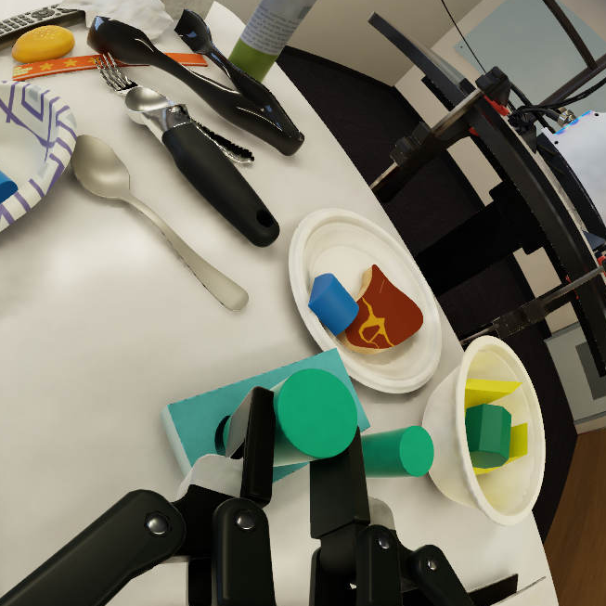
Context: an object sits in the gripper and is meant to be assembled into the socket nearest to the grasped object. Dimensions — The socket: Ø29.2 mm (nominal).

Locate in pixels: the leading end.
[252, 438]

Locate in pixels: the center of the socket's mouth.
[245, 441]

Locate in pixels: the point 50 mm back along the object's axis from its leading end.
[307, 417]

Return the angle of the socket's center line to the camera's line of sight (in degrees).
20 degrees

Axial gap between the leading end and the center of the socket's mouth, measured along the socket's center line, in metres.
0.0017 m

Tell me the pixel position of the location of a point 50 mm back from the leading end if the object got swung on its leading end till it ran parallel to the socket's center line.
[310, 428]

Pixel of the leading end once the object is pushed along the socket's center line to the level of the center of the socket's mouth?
[251, 438]

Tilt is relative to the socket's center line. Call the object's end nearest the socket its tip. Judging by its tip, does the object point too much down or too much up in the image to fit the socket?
down

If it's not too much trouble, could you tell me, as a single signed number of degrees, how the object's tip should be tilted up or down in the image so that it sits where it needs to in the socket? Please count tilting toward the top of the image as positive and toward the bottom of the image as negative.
+4°

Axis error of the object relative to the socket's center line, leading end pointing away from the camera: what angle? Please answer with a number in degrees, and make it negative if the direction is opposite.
0

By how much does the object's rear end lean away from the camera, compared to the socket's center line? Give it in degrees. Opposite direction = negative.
0

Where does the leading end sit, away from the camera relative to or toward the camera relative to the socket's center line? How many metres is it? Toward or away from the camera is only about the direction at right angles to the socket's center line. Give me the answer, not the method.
Away, 0.0030 m

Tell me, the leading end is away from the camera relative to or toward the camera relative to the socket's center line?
Away
